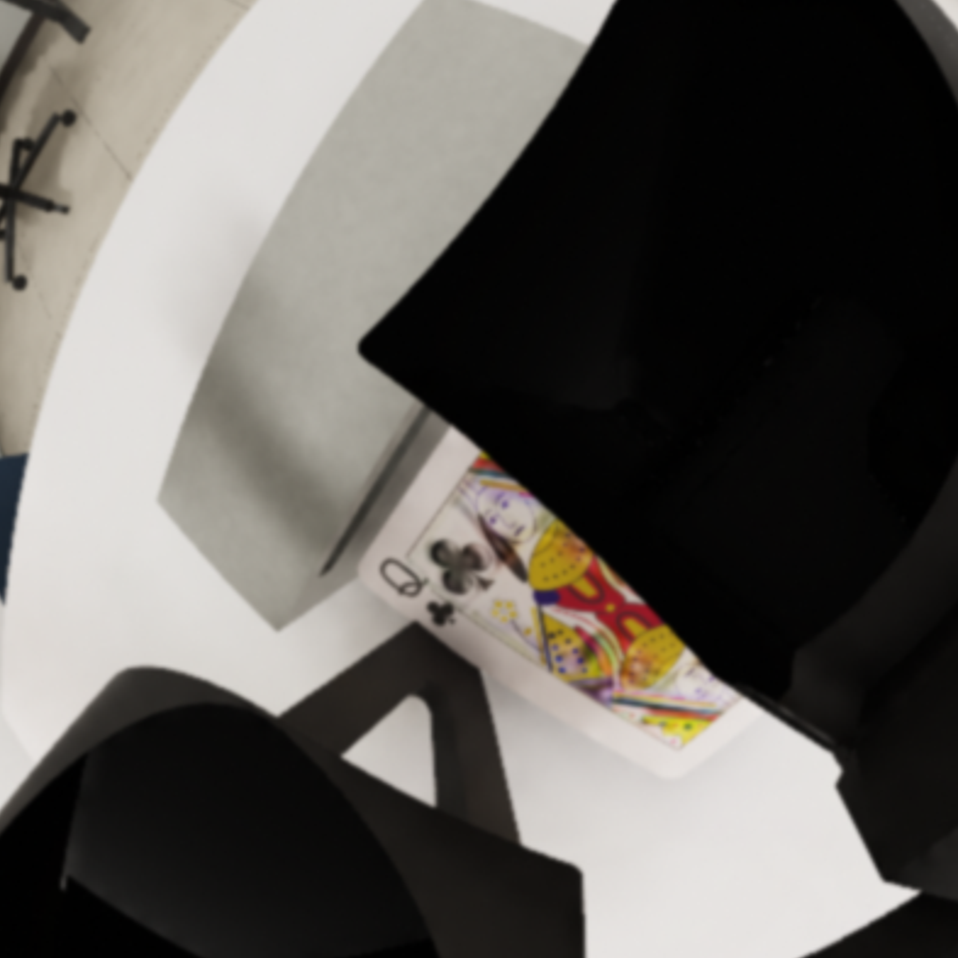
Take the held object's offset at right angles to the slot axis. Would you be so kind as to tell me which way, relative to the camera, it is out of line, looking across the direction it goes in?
Away from the camera
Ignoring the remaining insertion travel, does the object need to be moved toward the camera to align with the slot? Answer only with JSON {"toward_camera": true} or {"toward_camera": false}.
{"toward_camera": true}
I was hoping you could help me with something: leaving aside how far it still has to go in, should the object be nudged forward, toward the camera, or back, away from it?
forward
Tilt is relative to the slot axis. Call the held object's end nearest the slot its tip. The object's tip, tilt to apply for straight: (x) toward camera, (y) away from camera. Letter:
y
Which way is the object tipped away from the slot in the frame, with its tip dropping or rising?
dropping
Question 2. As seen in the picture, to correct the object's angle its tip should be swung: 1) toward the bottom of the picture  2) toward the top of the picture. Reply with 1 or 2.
2
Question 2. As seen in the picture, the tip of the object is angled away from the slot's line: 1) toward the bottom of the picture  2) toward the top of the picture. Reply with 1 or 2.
1
